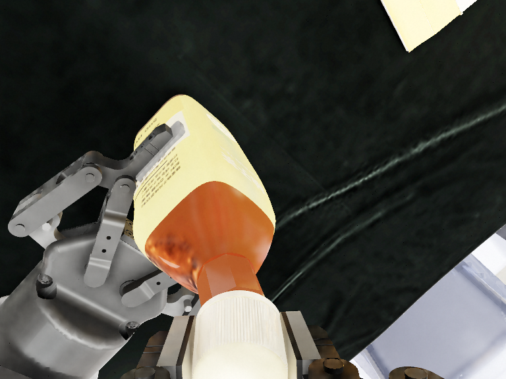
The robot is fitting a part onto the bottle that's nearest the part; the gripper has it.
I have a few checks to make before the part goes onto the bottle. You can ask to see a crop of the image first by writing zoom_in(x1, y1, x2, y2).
zoom_in(150, 219, 310, 379)
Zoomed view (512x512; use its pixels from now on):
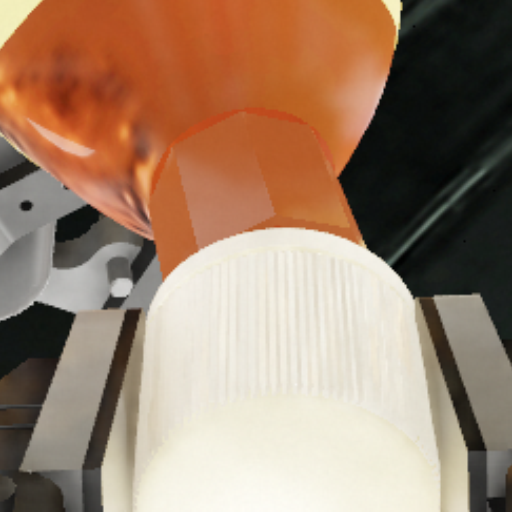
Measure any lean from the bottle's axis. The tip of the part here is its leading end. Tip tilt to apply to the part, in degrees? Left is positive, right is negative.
+10.5°
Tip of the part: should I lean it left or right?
Left.
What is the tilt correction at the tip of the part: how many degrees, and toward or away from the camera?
5.1° toward the camera
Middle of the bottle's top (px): (278, 301)
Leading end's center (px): (284, 337)
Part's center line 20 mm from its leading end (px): (288, 474)
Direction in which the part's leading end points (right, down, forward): [-0.05, -0.39, 0.92]
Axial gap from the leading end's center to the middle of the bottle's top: 6 mm
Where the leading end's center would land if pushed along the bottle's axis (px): (273, 299)
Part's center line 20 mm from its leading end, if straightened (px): (328, 477)
